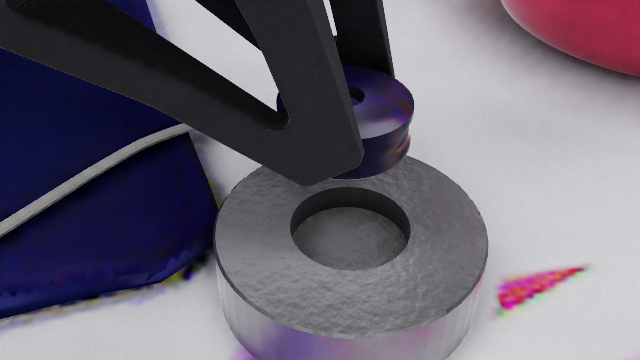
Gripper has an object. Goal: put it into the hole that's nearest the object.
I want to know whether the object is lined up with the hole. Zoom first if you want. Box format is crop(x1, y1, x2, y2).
crop(180, 20, 470, 310)
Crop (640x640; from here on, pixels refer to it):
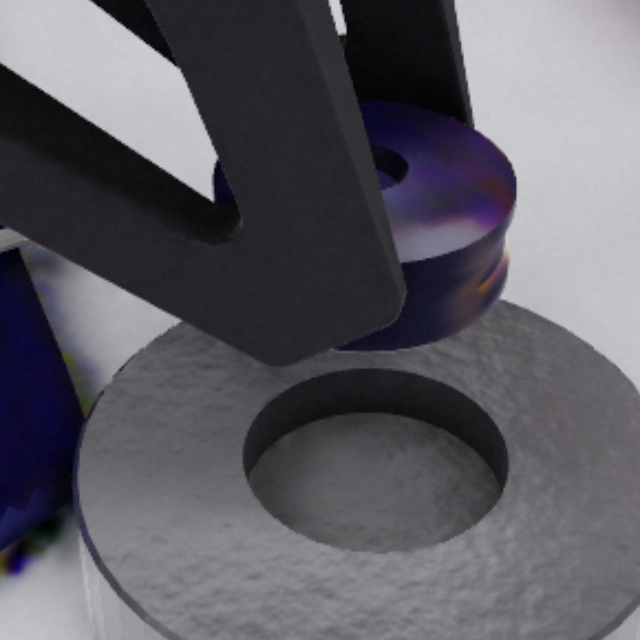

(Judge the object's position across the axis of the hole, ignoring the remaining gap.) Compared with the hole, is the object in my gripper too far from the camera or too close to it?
It's too close to the camera.

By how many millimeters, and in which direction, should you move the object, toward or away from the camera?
1.3 mm away from the camera

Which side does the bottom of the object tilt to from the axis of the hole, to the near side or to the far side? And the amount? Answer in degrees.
near side, 1°

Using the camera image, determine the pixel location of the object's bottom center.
[361, 269]

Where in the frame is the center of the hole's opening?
[375, 454]

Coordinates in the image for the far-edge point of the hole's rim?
[378, 368]

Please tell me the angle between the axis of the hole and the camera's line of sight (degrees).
46°

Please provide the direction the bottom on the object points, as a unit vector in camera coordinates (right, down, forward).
[-0.01, 0.78, 0.62]

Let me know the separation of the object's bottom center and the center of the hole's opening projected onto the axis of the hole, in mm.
25.5 mm

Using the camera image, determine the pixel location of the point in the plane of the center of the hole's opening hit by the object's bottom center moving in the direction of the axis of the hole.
[354, 462]
